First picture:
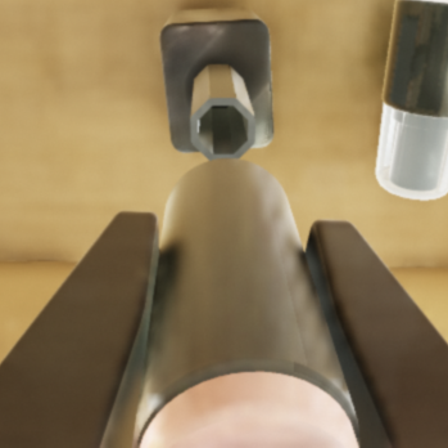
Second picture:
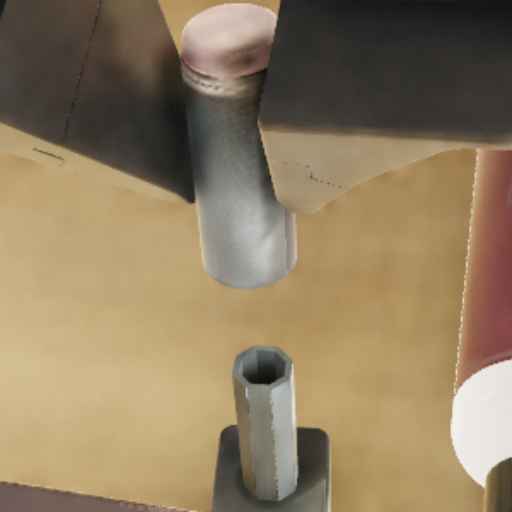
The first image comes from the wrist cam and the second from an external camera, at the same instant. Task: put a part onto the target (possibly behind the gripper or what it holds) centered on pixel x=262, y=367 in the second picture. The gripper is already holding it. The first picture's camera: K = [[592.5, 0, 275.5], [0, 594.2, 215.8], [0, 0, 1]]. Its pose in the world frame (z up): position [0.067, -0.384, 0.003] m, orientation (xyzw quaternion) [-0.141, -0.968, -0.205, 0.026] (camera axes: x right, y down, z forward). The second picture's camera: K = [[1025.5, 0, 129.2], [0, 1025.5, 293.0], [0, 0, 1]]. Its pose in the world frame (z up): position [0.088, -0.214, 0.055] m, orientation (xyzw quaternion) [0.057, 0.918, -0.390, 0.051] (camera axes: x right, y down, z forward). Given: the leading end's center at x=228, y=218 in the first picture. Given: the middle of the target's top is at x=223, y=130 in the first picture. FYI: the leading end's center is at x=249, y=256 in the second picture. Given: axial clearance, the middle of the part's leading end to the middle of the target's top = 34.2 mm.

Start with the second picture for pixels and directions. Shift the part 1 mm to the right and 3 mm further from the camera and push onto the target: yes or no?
Yes. It's already straight, so go ahead.
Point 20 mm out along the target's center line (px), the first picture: x=226, y=163
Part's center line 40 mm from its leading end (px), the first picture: x=246, y=428
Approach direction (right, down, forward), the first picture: [-0.11, -0.39, 0.91]
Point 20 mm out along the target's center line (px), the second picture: x=257, y=299
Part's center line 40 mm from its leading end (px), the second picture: x=234, y=67
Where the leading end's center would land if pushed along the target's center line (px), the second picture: x=258, y=378
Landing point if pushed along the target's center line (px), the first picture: x=221, y=146
